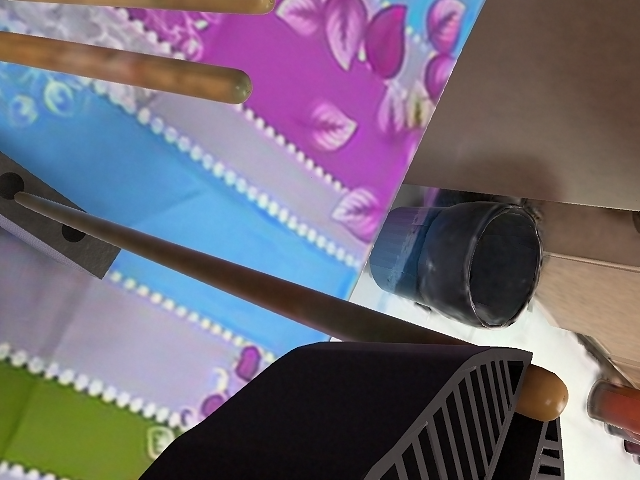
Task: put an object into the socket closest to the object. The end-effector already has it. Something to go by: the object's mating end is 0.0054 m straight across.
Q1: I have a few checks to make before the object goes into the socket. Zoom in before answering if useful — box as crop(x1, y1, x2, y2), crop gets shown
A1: crop(0, 140, 100, 240)
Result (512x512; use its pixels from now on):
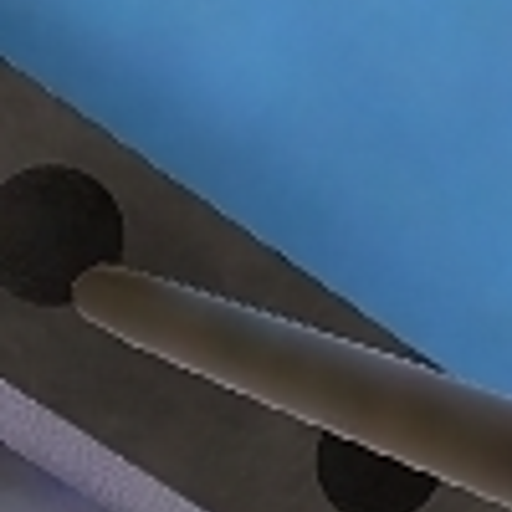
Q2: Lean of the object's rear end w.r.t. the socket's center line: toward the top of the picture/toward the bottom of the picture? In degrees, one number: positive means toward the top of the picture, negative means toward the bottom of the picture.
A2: -2.0
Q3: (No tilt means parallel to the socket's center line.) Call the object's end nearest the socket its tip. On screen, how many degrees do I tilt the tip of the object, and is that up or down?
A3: 2.0°, down
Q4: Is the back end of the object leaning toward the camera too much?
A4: Yes
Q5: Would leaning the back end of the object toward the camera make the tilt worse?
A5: Yes
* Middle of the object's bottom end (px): [94, 290]
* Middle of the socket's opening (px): [53, 235]
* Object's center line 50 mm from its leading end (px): [338, 382]
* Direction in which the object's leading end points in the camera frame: [-0.61, -0.16, 0.77]
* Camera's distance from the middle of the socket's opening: 31.1 cm
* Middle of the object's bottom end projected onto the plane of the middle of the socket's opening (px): [40, 277]
